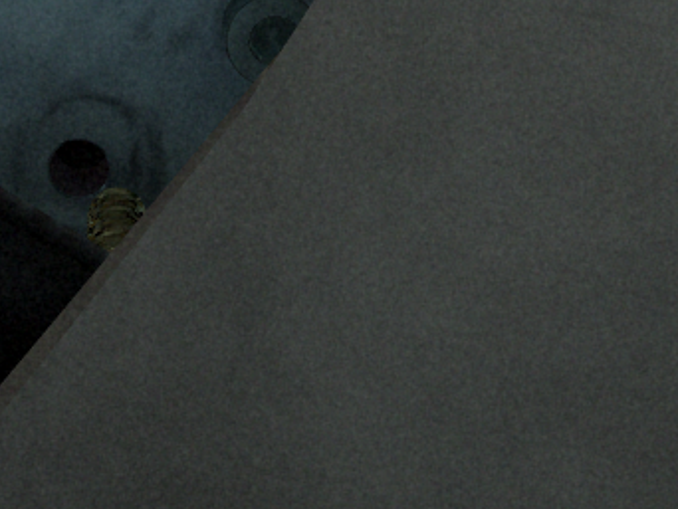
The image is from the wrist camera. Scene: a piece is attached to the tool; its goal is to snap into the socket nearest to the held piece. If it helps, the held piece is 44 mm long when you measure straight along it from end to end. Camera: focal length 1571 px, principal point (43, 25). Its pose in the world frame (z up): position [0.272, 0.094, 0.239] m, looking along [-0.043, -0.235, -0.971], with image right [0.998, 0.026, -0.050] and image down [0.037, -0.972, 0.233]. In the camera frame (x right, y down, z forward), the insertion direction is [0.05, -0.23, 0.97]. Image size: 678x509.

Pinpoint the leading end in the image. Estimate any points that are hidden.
(119, 210)

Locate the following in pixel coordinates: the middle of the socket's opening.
(79, 169)

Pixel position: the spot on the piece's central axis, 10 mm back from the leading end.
(118, 236)

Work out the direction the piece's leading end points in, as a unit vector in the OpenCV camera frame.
[0.06, -0.23, 0.97]

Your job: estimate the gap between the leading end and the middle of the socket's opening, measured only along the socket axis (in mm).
4.0

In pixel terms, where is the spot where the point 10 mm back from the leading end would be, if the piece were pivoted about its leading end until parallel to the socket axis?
(119, 237)

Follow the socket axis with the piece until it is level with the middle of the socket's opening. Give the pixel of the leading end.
(119, 200)

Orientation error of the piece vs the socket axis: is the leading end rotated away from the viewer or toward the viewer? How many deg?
0°

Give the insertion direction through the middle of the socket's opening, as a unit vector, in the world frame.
[0.00, 0.00, -1.00]

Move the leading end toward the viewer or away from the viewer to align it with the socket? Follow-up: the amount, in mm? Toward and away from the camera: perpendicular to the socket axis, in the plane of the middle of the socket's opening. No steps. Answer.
4.1 mm toward

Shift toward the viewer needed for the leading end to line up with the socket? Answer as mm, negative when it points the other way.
4.1

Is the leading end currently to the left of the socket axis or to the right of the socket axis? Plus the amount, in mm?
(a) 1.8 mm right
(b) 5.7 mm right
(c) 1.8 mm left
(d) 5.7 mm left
b

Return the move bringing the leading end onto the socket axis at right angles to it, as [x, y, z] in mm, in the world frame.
[-5.6, 4.2, 0.0]

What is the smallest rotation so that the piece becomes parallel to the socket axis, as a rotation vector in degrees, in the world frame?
[0, 0, 0]

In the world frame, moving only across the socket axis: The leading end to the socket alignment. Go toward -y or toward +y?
+y
